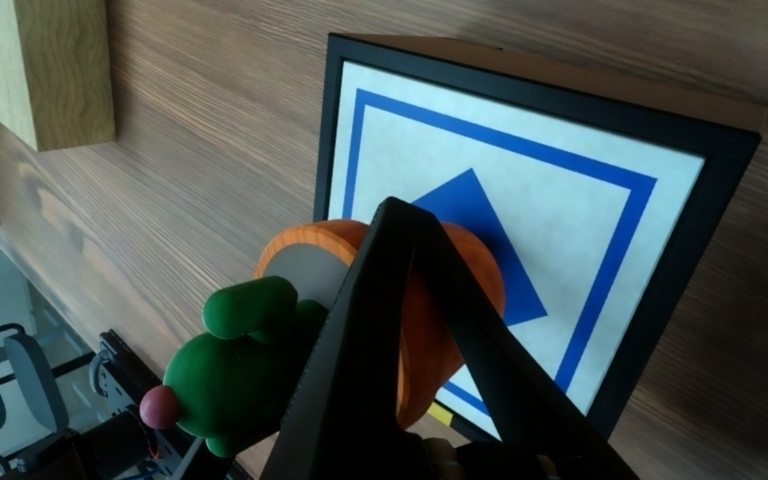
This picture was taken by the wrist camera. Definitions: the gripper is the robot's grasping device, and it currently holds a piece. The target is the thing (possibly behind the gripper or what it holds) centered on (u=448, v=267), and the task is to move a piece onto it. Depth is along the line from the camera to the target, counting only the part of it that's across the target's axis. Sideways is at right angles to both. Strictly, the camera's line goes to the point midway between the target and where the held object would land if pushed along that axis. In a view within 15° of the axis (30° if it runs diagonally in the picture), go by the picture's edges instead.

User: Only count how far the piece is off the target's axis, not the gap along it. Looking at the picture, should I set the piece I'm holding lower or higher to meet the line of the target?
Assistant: higher
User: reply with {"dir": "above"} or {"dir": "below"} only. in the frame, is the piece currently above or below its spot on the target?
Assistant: {"dir": "below"}
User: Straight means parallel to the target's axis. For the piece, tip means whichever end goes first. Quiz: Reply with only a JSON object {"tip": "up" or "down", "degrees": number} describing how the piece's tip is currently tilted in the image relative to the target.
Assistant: {"tip": "down", "degrees": 7}
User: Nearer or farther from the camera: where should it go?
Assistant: farther
